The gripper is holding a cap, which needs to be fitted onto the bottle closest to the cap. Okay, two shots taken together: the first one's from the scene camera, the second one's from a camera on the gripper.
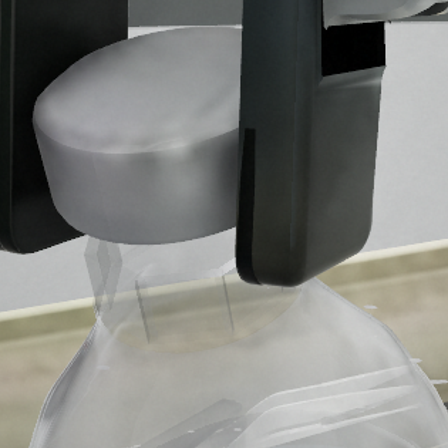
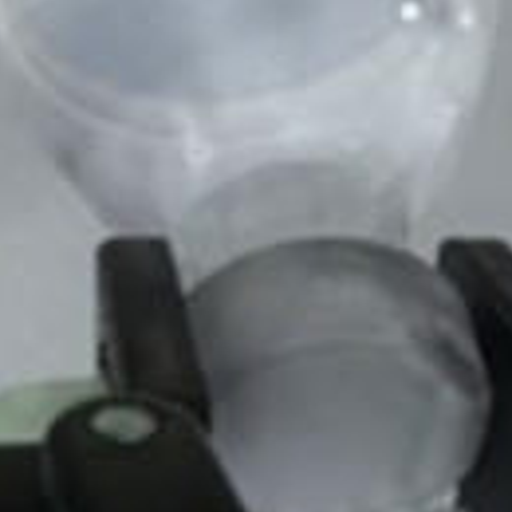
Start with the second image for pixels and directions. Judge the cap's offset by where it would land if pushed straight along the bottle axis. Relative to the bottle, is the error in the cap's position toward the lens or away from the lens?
Toward the lens

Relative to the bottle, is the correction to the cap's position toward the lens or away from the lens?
Away from the lens
